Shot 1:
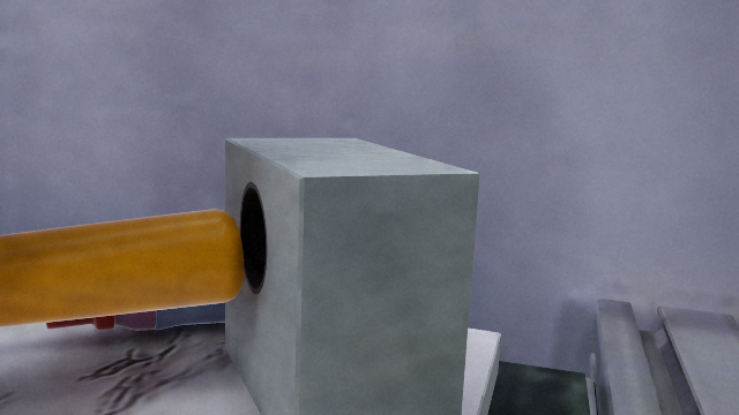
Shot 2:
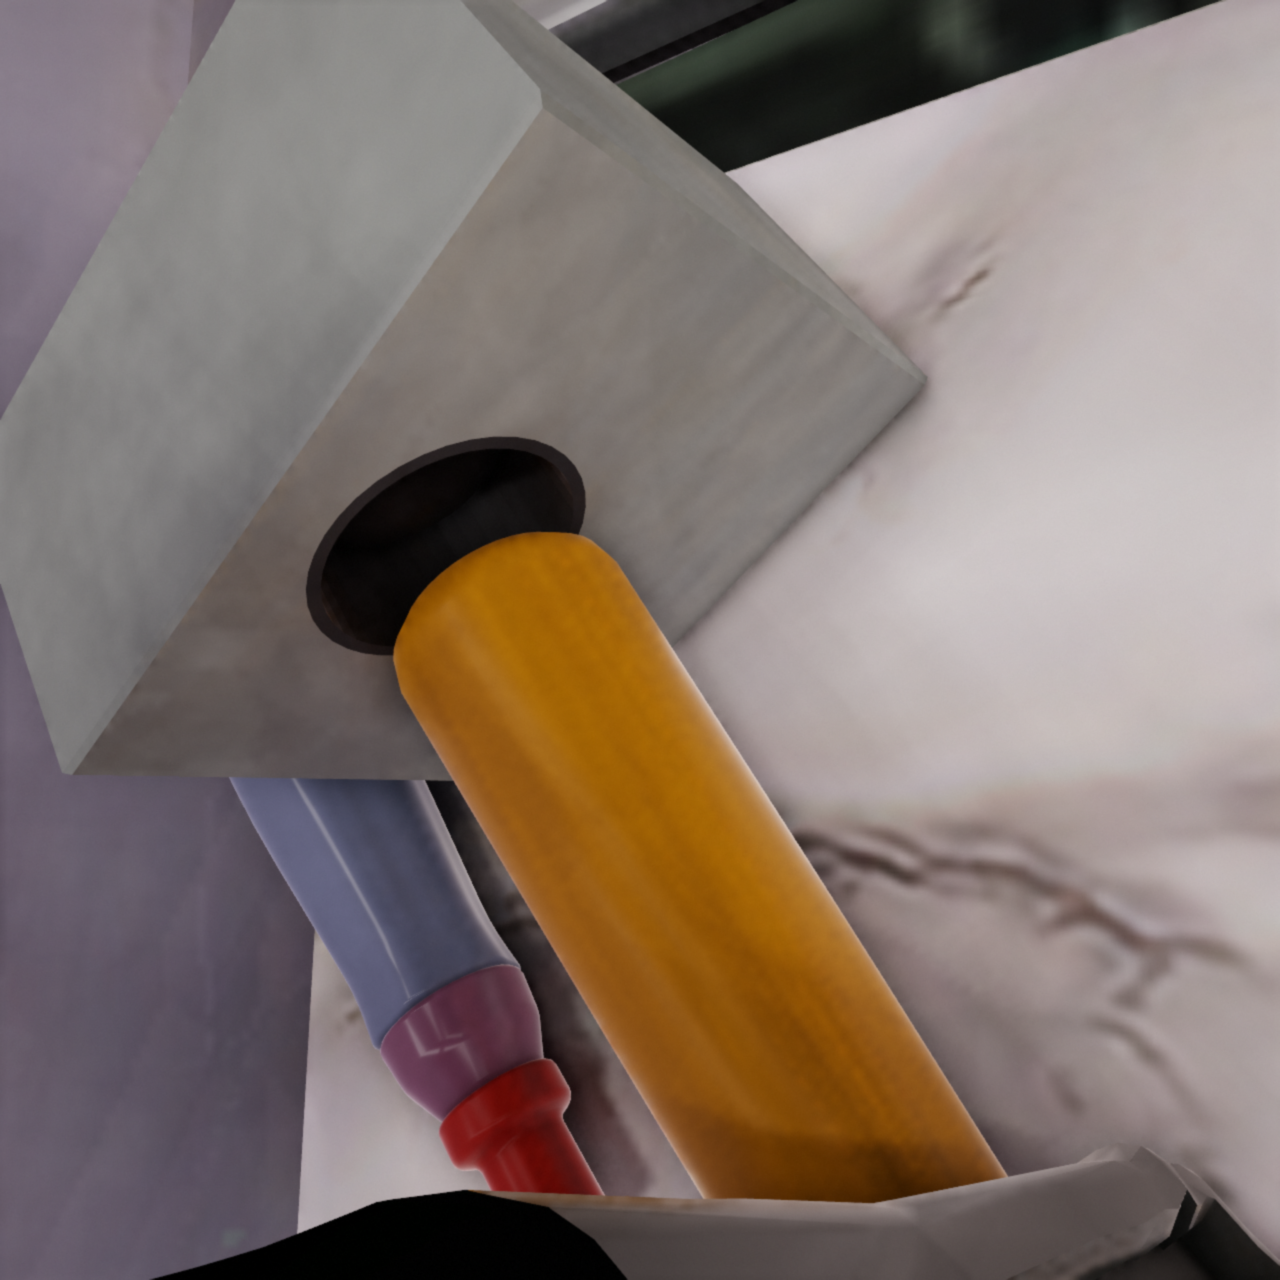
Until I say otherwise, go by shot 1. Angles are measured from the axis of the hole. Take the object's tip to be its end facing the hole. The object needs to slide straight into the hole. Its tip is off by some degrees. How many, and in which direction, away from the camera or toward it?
2 degrees, toward the camera.
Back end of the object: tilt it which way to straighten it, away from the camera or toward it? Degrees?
Toward the camera, 2°
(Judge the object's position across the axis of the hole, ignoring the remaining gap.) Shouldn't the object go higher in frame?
Yes
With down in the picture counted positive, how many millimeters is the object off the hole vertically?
2.9 mm
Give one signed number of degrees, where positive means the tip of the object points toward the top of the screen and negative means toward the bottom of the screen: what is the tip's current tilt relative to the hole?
3
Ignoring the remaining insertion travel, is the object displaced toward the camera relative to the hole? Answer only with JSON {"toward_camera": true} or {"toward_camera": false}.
{"toward_camera": false}
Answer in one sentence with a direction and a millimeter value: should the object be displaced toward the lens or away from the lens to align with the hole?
It should be displaced 1.9 mm toward the lens.
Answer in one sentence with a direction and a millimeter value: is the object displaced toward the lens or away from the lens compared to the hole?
It is displaced 1.9 mm away from the lens.
